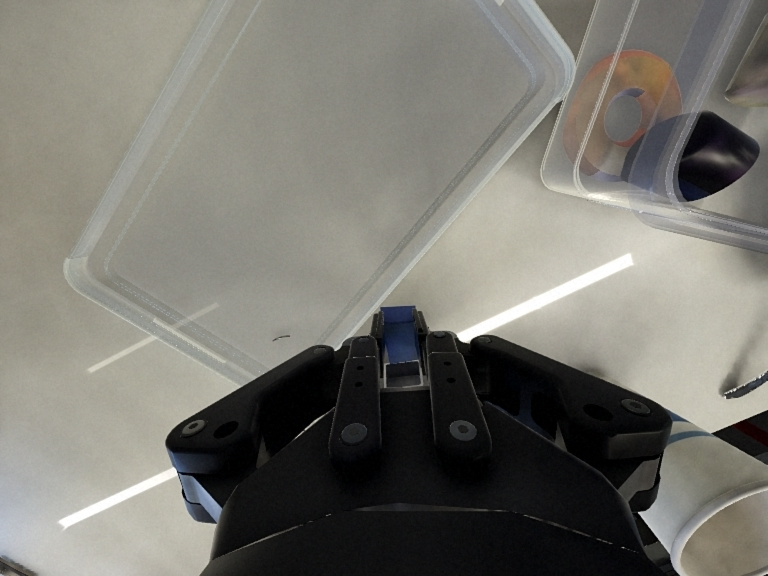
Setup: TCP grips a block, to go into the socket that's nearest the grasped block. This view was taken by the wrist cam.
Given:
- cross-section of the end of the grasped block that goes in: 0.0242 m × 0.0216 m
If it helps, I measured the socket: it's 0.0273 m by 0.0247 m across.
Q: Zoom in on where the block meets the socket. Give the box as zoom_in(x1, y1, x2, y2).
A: zoom_in(350, 310, 480, 440)
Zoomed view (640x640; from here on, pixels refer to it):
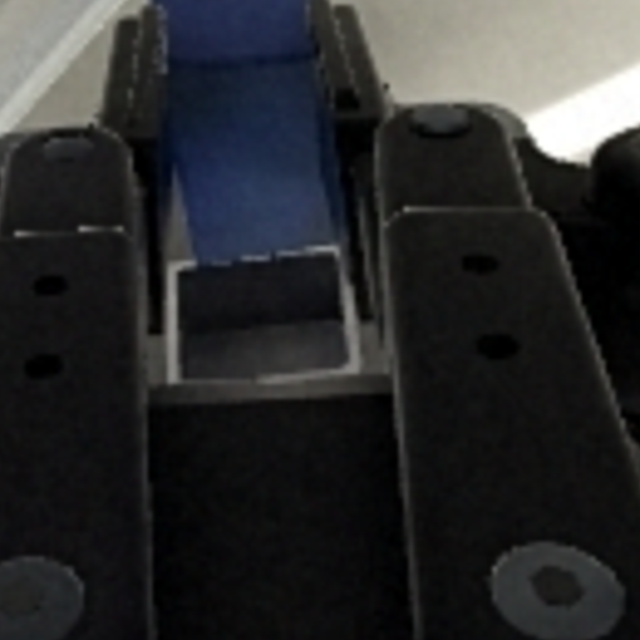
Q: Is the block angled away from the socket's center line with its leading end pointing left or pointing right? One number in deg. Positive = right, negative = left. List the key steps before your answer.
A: Leading end at (264, 210)
30 mm back along its center line: (238, 4)
If it were straight, that would be at (242, 4)
The difference has a component of 3.9 px left
At about 7.85 px/mm, that's 3.9 / 7.85 = 0.5 mm
Its rear end leans asin(0.5 / 30) = 1° that way, so its leading end points right
So: +1
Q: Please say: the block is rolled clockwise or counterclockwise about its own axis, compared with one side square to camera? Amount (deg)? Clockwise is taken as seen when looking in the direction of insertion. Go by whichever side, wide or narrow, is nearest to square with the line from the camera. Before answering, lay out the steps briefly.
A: Across its leading end, its midline runs from (190, 221) to (339, 200)
Square to the camera, that would run from (190, 219) to (339, 202)
So it's rolled about 2° counterclockwise
So: 2° counterclockwise
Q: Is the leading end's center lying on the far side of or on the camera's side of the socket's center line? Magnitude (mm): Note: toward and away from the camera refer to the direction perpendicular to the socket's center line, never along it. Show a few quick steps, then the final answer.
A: Leading end at (264, 210), socket at (263, 313)
Gap along the axis ≈ 19.4 mm
Pushed straight in, it lands at (278, 333)
Its miss has a component of 20.9 px towards the camera
Scale that way ≈ 4.42 px/mm
Offset = 20.9 / 4.42 = 4.7 mm
So: 4.7 mm to the camera's side
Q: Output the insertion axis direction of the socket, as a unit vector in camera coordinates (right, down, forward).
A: [0.12, 0.95, 0.29]
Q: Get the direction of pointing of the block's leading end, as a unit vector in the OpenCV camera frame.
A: [0.13, 0.95, 0.28]
